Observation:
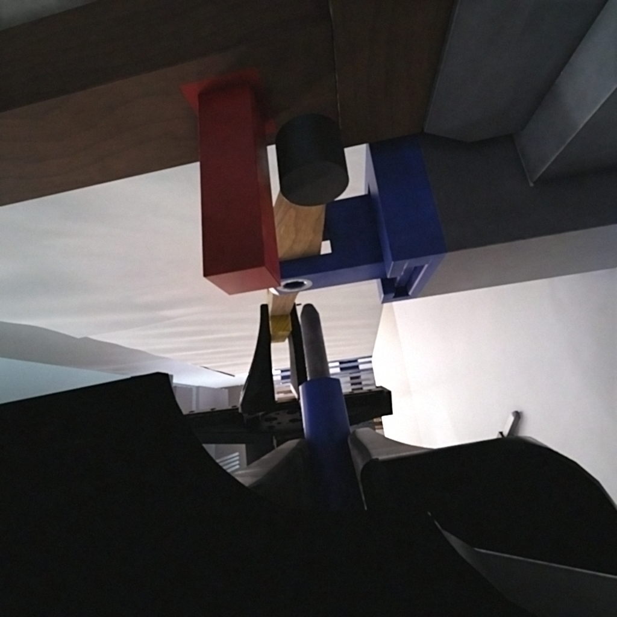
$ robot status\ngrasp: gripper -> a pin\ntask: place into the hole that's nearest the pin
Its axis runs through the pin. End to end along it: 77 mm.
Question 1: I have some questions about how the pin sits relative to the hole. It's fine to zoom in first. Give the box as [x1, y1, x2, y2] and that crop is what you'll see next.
[250, 270, 380, 400]
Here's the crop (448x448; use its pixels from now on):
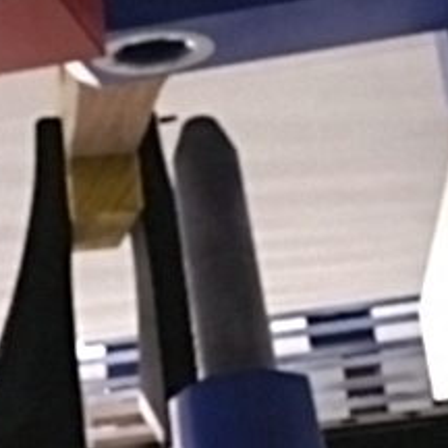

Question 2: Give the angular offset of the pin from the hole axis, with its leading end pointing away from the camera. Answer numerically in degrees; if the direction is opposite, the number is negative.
21

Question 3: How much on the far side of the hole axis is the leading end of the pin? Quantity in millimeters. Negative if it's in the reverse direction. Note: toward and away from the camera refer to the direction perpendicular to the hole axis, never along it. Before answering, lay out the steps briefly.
Leading end at (199, 124), hole at (152, 53)
Gap along the axis ≈ 9.9 mm
Pushed straight in, it lands at (188, 46)
Its miss has a component of 2.3 px toward the camera
Scale that way ≈ 2.71 px/mm
Offset = 2.3 / 2.71 = 0.8 mm
=> -0.8

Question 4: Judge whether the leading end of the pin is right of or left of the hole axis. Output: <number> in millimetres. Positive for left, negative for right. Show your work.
Leading end at (199, 124), hole at (152, 53)
Gap along the axis ≈ 9.9 mm
Pushed straight in, it lands at (188, 46)
Its miss has a component of 36.6 px right
Scale that way ≈ 8.19 px/mm
Offset = 36.6 / 8.19 = 4.5 mm
=> -4.5
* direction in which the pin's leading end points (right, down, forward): [-0.13, -0.81, 0.58]
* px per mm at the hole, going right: 8.2
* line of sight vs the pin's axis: 54°
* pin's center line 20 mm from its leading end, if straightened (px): (222, 290)
